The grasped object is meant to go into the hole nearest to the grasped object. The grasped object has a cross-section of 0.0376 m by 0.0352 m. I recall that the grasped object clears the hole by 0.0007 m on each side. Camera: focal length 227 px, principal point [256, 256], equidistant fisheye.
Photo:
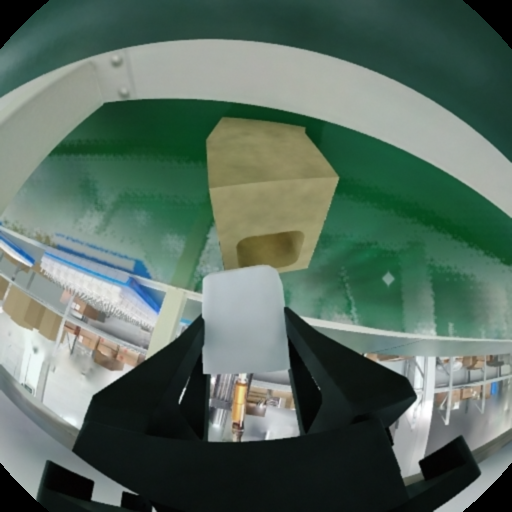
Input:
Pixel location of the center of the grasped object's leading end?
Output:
[244, 280]
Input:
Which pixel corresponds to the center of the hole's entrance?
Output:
[270, 253]
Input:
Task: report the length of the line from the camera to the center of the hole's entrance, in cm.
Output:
13.3 cm
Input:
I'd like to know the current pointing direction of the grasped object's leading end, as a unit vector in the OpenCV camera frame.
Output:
[-0.07, -0.88, 0.47]
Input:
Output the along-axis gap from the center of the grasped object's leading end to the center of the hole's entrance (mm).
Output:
16 mm
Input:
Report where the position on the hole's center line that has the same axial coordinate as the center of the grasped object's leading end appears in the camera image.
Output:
[276, 277]
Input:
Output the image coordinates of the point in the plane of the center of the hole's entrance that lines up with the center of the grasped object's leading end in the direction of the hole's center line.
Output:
[240, 255]
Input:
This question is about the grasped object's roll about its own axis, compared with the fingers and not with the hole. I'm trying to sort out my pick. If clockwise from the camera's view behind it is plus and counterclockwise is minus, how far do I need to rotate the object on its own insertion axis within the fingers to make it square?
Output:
15°
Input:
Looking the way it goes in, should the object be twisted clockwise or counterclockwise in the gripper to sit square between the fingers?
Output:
It should be twisted clockwise in the gripper.
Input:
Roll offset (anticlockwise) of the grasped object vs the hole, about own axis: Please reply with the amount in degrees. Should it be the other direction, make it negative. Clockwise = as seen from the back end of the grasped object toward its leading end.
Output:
15
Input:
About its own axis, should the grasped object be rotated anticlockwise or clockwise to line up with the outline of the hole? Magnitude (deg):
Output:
Clockwise, 15°
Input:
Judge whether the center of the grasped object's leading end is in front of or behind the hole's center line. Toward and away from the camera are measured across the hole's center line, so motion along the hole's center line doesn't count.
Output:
In front
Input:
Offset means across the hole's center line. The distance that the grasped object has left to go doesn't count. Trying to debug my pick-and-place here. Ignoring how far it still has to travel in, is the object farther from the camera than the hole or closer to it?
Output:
Closer
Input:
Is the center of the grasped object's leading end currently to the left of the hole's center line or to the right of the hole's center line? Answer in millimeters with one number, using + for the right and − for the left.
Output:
-17
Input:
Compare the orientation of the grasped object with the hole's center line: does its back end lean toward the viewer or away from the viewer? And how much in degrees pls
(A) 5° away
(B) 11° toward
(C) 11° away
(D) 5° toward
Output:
A
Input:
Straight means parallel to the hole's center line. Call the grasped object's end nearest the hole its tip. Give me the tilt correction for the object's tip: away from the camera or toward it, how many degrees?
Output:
Away from the camera, 5°
